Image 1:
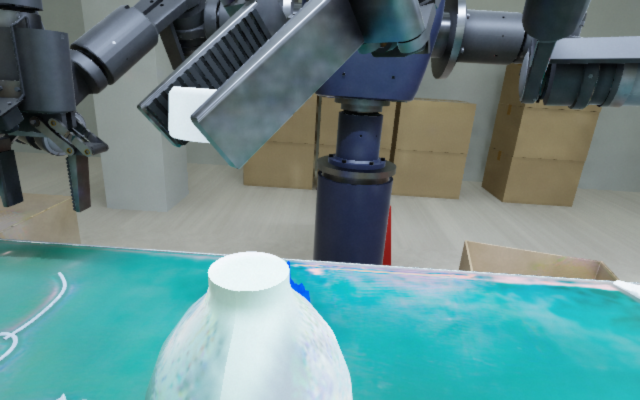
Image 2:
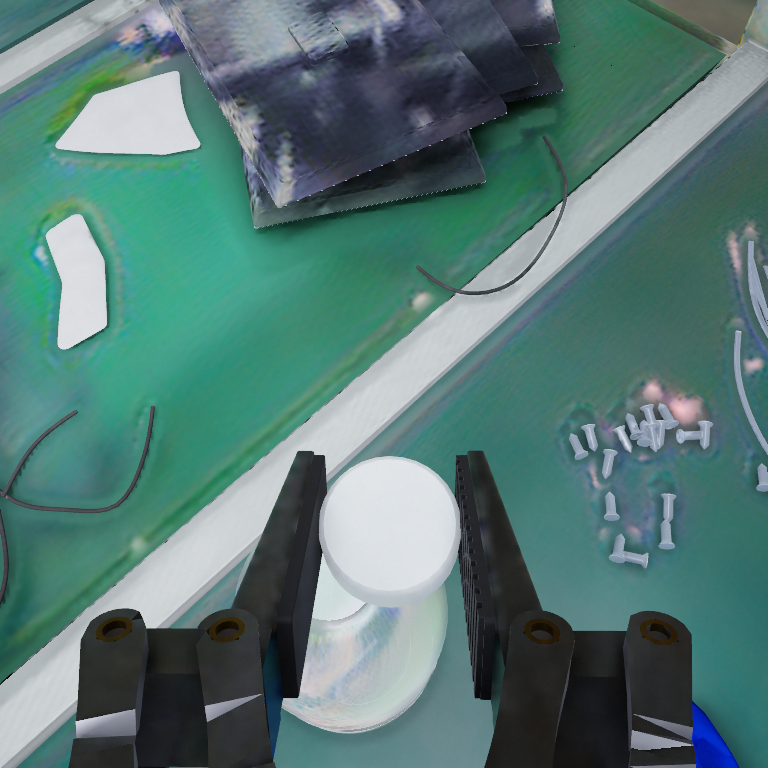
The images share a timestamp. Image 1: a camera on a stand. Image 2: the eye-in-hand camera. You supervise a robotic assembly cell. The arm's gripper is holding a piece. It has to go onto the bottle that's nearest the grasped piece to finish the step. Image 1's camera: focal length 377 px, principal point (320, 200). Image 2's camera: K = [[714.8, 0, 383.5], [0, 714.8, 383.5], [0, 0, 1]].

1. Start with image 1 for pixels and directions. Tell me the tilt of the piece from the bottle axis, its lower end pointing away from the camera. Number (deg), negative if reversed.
-2.4
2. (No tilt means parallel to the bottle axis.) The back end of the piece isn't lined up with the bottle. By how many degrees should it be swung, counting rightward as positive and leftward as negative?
-1.8°
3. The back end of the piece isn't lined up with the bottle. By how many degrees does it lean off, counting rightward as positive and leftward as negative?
+1.8°
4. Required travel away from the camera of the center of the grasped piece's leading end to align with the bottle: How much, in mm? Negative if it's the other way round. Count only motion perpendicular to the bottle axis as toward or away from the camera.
-18.4
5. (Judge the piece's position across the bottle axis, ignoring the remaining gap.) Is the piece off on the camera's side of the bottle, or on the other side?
the other side
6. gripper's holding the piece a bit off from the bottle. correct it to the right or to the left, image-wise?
to the right
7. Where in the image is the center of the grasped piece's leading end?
(220, 137)
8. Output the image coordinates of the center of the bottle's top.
(249, 269)
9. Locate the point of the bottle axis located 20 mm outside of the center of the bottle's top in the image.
(249, 220)
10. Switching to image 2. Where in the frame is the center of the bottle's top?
(330, 572)
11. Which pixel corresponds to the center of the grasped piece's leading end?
(390, 537)
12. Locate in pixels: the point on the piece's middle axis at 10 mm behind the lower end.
(390, 529)
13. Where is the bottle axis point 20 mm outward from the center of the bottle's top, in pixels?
(323, 558)
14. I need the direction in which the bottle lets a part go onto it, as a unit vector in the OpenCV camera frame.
[0.04, 0.45, 0.89]
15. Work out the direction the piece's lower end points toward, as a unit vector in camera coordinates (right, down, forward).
[0.02, 0.41, 0.91]
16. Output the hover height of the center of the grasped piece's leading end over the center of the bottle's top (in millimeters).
46.5
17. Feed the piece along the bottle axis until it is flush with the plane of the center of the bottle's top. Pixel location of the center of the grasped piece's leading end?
(395, 574)
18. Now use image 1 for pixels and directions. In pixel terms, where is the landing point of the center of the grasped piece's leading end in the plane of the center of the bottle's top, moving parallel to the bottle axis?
(222, 249)
